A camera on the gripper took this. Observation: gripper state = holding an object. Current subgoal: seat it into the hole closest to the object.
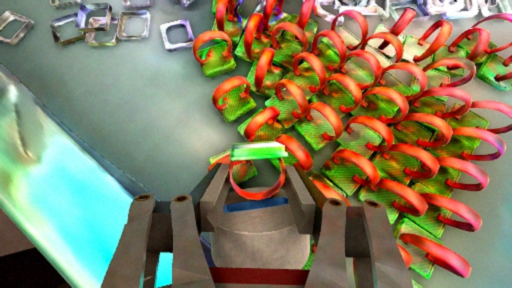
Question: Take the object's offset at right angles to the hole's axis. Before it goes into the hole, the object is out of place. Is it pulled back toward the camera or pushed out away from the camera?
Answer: Pushed out
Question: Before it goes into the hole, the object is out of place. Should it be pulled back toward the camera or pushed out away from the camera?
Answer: Pulled back
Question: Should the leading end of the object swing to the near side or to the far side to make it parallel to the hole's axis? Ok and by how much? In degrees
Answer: near side, 1°
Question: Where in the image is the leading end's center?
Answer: (258, 198)
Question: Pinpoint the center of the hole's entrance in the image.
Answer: (258, 204)
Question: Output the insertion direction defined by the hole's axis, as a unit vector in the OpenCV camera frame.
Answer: [0.04, 0.99, 0.11]
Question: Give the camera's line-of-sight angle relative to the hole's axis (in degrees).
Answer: 65°
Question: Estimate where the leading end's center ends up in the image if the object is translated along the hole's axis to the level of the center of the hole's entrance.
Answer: (258, 200)
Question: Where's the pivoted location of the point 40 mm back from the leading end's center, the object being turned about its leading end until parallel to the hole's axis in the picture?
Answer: (256, 153)
